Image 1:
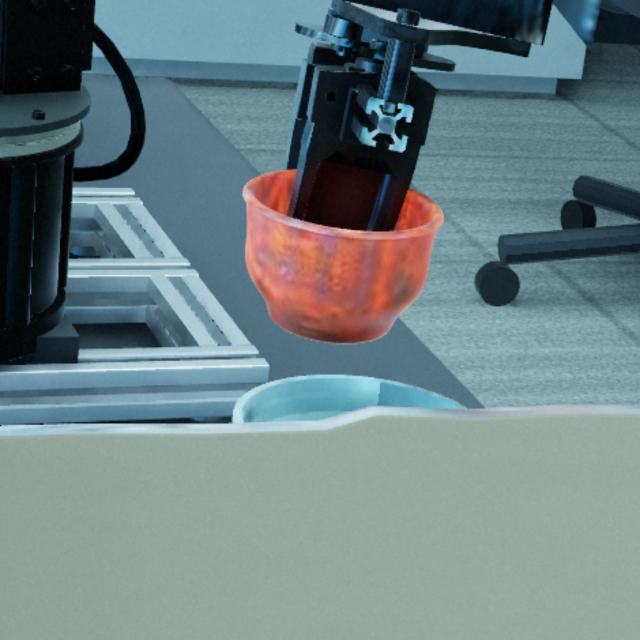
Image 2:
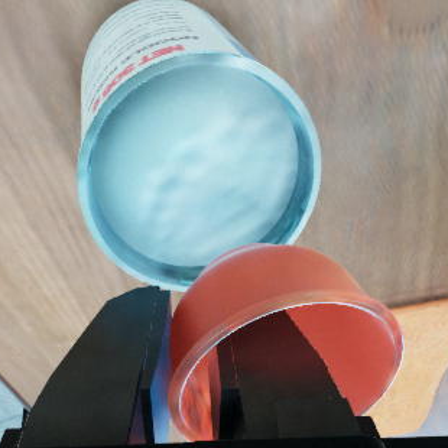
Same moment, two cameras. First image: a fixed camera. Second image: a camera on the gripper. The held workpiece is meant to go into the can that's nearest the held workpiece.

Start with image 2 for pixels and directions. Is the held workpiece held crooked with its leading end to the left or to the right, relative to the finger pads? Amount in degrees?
left, 9°

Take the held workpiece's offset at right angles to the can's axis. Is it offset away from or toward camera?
Away

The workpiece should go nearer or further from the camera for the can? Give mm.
Nearer, 12.9 mm.

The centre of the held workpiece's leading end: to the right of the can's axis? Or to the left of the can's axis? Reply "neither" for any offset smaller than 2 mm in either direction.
neither
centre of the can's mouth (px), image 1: [363, 423]
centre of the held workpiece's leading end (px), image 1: [329, 325]
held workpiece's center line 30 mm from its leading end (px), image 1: [343, 207]
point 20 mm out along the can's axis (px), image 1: [372, 348]
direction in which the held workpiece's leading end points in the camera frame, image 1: [-0.18, 0.91, 0.38]
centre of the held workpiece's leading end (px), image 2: [248, 291]
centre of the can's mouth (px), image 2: [205, 195]
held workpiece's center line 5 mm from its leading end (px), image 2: [253, 304]
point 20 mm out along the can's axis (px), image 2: [221, 235]
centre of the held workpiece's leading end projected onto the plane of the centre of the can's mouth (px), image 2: [224, 233]
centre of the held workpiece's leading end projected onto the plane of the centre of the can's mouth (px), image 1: [317, 428]
